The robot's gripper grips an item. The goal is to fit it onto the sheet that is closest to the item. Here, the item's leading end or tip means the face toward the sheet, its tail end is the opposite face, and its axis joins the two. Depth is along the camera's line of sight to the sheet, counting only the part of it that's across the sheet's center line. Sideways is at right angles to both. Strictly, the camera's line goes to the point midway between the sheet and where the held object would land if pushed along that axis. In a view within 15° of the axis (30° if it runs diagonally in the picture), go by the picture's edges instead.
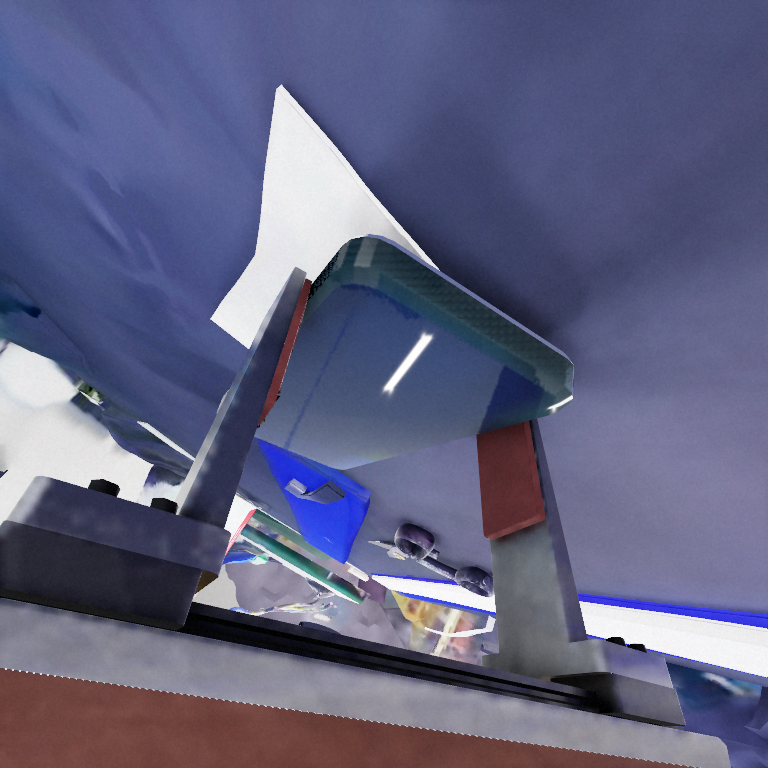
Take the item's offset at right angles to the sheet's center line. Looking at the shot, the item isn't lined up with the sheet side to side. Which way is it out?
Right
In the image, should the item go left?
Yes
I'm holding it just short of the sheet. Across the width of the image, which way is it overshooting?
To the right.
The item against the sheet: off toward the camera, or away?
toward the camera
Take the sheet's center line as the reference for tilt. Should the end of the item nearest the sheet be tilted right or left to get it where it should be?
right
